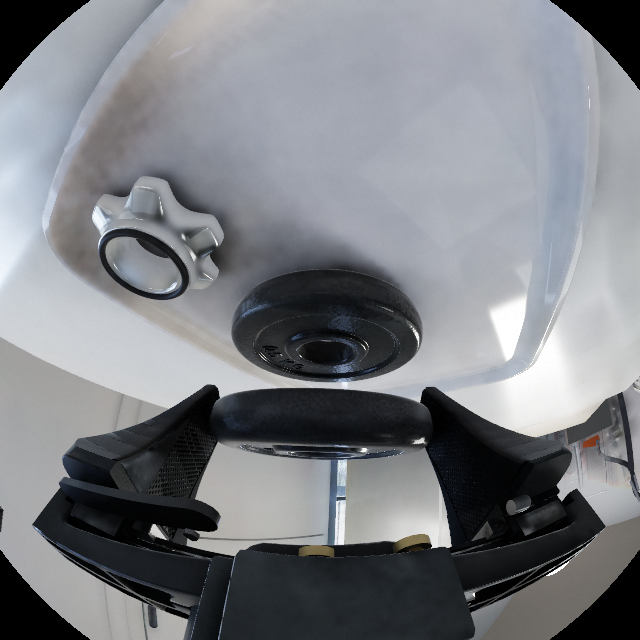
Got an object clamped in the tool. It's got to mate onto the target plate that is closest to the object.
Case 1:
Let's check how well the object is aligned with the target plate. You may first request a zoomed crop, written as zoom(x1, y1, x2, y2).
zoom(210, 230, 530, 550)
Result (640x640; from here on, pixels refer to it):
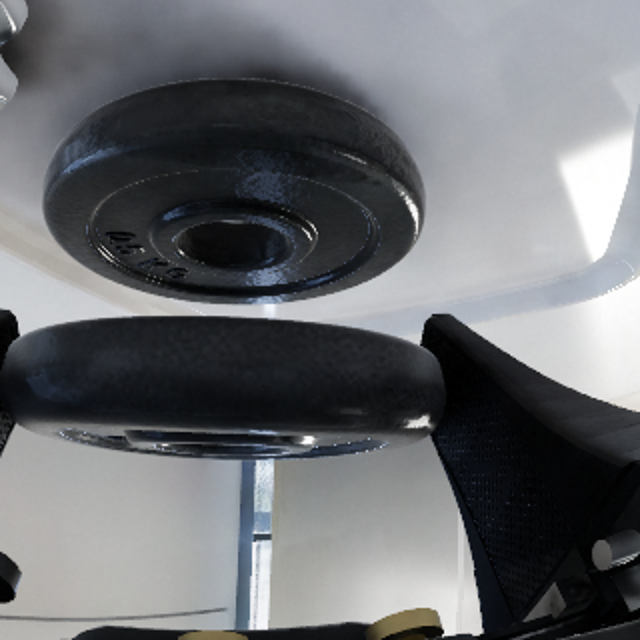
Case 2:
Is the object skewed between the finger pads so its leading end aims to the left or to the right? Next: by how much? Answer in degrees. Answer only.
2° right
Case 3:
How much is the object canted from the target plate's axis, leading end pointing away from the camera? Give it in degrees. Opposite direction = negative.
1
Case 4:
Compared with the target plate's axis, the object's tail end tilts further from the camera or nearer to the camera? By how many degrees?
1° nearer
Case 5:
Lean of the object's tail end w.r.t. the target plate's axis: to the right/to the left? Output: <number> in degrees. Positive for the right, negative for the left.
0
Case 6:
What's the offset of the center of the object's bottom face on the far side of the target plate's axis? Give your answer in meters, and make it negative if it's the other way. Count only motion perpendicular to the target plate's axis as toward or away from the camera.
-0.0003
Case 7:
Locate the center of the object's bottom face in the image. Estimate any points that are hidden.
(222, 377)
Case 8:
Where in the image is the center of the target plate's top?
(230, 250)
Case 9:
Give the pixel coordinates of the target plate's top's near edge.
(234, 143)
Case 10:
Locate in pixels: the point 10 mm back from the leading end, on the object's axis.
(221, 422)
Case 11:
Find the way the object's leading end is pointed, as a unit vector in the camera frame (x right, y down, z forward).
[0.04, -0.84, 0.54]
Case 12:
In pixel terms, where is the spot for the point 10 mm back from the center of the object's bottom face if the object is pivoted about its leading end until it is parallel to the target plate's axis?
(220, 422)
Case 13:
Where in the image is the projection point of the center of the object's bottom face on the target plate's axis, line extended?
(224, 378)
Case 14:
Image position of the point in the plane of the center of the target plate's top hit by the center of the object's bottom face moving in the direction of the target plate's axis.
(228, 250)
